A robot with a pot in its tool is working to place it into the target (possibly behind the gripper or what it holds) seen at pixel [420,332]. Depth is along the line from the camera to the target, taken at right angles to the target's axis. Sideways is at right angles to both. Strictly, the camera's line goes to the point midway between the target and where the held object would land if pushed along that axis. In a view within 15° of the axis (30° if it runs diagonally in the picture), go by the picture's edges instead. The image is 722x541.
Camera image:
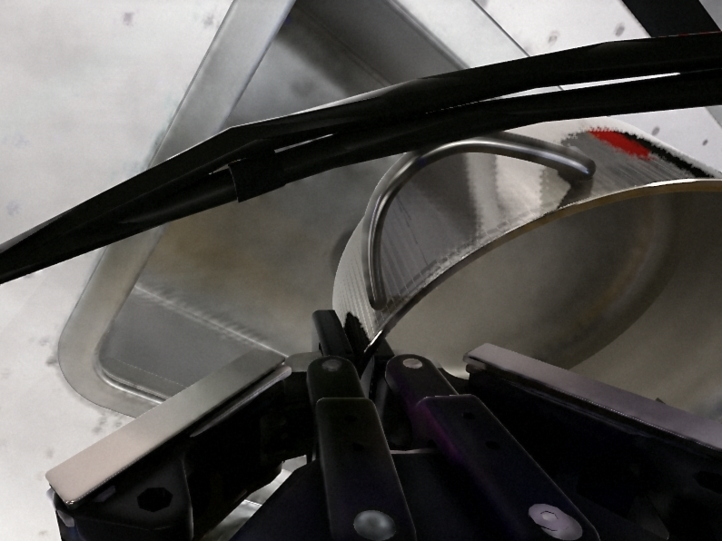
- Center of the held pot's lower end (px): (487, 266)
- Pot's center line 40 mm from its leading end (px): (535, 340)
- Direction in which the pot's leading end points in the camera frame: [-0.06, -0.70, 0.72]
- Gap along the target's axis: 9.7 mm
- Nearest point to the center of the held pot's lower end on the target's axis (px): (430, 345)
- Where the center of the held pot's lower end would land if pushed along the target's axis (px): (474, 255)
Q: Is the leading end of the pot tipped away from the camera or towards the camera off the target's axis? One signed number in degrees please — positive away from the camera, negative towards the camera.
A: -2.5
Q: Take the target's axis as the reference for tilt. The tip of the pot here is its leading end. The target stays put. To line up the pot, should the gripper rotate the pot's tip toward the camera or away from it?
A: Rotate the tip 2.5° away from the camera.
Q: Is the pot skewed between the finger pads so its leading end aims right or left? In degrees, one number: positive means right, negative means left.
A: -2.0
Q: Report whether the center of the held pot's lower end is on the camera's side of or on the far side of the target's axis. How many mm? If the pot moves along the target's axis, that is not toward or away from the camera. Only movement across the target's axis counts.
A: Camera's side, 12.1 mm
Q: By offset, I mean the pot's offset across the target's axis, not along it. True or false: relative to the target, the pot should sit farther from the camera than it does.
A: True
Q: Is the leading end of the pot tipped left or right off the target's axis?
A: Right
